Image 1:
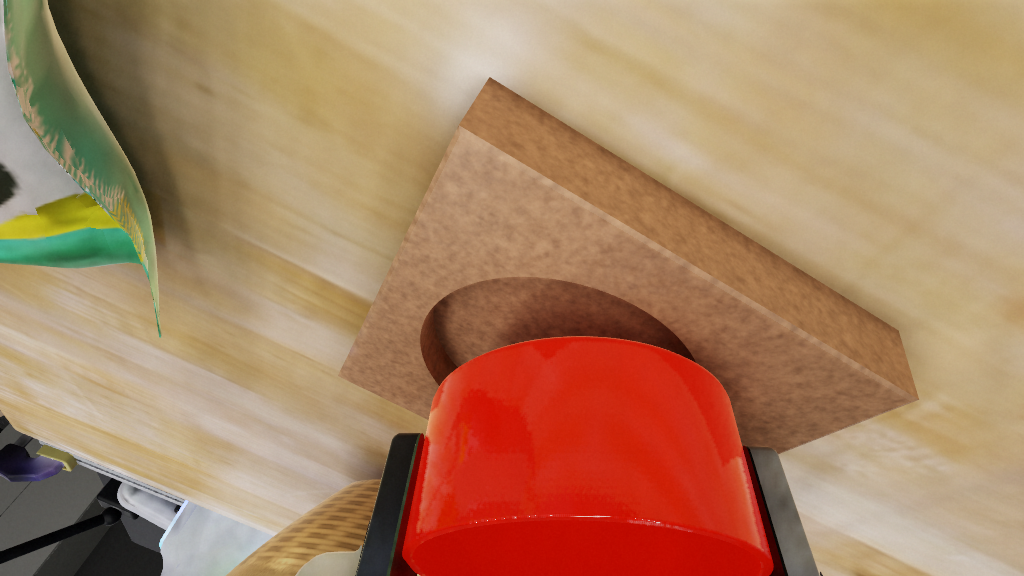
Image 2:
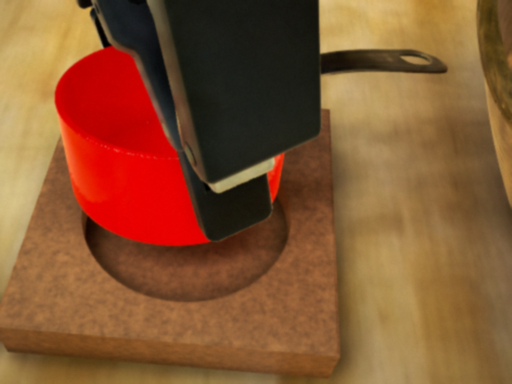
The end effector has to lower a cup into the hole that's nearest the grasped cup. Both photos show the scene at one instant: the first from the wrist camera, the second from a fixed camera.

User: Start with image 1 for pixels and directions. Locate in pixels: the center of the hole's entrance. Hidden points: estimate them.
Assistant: (553,379)
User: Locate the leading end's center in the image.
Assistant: (576,414)
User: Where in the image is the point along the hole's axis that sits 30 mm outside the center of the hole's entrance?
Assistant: (526,488)
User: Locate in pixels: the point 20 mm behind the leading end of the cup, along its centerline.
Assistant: (579,497)
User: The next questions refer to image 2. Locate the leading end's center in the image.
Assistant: (177,176)
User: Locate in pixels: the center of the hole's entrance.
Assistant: (188,208)
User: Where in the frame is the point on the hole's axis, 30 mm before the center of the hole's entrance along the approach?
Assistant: (189,152)
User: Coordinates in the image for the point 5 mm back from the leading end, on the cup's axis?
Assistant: (177,165)
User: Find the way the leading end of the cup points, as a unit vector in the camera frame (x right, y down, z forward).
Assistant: [-0.08, 0.76, 0.64]
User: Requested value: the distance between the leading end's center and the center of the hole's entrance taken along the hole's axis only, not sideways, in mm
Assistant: 9.4
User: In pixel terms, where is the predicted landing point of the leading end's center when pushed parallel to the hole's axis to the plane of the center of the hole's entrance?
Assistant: (178,193)
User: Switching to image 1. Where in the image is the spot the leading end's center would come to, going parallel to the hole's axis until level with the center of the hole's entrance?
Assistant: (583,383)
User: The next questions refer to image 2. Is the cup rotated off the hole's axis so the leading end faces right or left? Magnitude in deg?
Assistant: 0°
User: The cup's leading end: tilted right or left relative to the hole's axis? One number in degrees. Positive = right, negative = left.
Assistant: 0
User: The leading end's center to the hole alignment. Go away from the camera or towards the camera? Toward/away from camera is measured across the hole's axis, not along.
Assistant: Towards
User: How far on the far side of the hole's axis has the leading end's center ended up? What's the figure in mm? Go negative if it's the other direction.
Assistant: +6.9
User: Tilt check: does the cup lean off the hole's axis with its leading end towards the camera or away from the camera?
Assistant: Towards
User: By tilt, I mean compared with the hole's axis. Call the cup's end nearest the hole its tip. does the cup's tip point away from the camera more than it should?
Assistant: no
